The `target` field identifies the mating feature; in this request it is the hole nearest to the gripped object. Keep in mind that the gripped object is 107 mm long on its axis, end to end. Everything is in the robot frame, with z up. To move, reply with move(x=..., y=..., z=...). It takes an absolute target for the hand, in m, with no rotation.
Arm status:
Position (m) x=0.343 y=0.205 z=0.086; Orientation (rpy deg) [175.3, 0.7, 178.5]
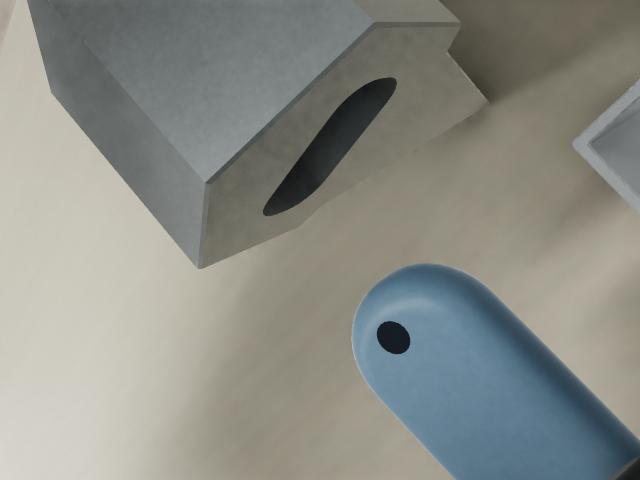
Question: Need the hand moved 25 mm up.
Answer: move(x=0.343, y=0.205, z=0.111)
